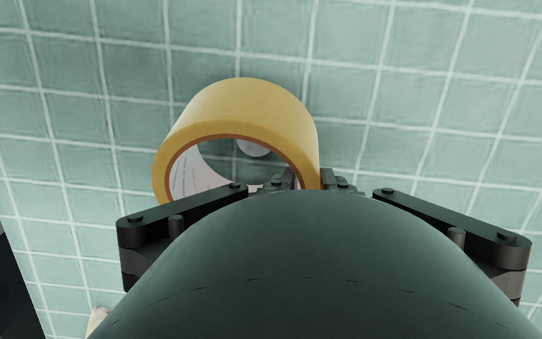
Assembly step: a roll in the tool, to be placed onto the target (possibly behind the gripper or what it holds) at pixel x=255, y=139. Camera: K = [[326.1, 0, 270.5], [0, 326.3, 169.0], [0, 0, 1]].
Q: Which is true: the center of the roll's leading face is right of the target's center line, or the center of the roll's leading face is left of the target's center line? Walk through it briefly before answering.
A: Leading end at [248, 143], target at [255, 139]
Gap along the axis ≈ 11.5 mm
Pushed straight on, it lands at [250, 137]
Its miss has a component of 5.3 px left
Scale that way ≈ 1.39 px/mm
Offset = 5.3 / 1.39 = 3.8 mm
So: left
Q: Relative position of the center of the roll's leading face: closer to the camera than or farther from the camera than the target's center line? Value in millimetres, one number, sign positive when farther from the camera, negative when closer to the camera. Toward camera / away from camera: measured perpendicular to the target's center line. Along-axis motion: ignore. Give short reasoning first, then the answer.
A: Leading end at [248, 143], target at [255, 139]
Gap along the axis ≈ 11.5 mm
Pushed straight on, it lands at [250, 137]
Its miss has a component of 0.6 px closer to the camera
Scale that way ≈ 1.29 px/mm
Offset = 0.6 / 1.29 = 0.5 mm
So: -0.5
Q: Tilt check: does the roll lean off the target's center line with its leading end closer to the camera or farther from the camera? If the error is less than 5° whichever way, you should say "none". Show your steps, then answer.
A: If it were straight, the roll would be seen about 23° from end-on
It's seen about 33° from end-on
Its tail end leans 33 - 23 = 10° farther from the camera, so its leading end points closer to the camera
So: closer
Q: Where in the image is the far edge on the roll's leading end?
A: [233, 192]
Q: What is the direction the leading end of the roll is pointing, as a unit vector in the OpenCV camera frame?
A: [0.09, -0.59, 0.80]
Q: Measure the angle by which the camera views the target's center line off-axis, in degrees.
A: 22°
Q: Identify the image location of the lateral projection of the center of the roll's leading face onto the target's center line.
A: [253, 145]
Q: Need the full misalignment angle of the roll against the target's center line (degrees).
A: 11°
